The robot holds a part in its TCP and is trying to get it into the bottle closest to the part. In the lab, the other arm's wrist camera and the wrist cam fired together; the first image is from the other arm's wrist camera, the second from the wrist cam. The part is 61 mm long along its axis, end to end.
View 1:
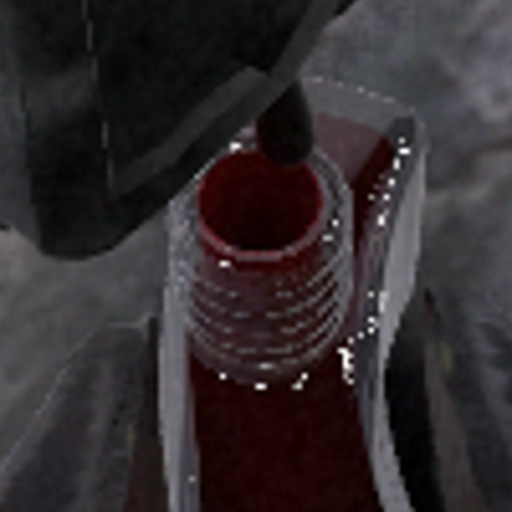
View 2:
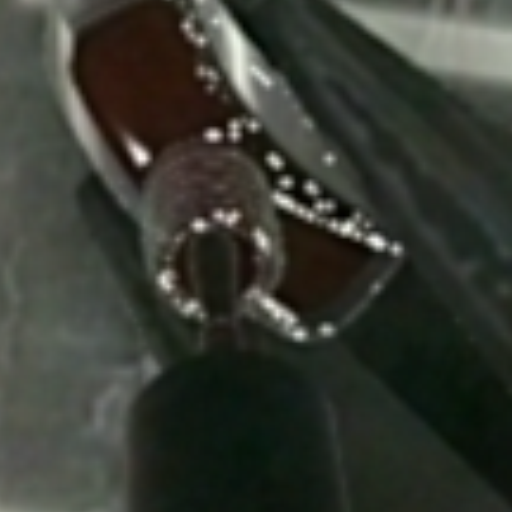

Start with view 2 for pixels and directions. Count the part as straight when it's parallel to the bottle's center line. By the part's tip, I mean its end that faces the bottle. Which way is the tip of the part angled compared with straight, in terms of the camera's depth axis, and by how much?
Toward the camera, 5°
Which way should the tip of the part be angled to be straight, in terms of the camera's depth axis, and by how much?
Away from the camera, 5°
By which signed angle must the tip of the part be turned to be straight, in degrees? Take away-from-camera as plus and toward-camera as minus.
+5°
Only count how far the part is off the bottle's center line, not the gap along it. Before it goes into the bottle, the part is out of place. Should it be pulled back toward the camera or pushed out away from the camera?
Pushed out
